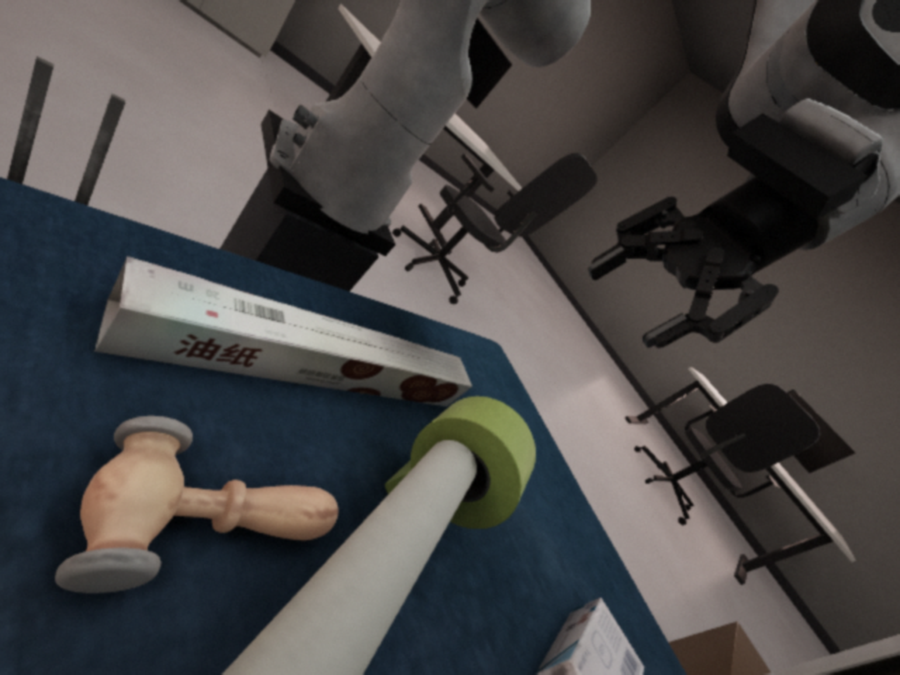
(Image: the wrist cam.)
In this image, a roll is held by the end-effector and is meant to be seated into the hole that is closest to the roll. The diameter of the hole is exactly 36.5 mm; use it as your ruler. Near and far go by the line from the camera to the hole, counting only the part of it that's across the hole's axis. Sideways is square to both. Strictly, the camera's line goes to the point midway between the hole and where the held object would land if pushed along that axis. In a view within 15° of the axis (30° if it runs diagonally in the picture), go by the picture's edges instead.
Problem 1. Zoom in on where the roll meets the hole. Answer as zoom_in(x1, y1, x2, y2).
zoom_in(330, 390, 530, 590)
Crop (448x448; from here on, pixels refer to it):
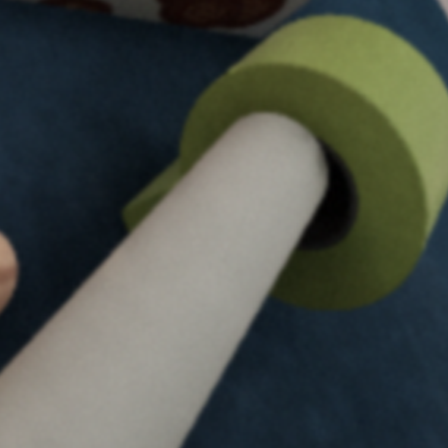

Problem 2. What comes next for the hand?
Swing the roll's tail end 2° to the left and 5° further from the camera, pivoting on its leading end. Shift the roll 9.8 mm to the right and 2.8 mm further from the camera. Then push it straight in.
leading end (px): (272, 167)
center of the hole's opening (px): (295, 189)
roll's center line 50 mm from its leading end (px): (209, 251)
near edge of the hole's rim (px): (326, 151)
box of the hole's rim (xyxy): [242, 134, 351, 243]
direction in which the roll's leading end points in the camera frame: [0.32, -0.13, 0.94]
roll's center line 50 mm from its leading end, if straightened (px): (194, 258)
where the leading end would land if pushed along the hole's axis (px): (276, 162)
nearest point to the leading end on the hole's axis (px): (291, 194)
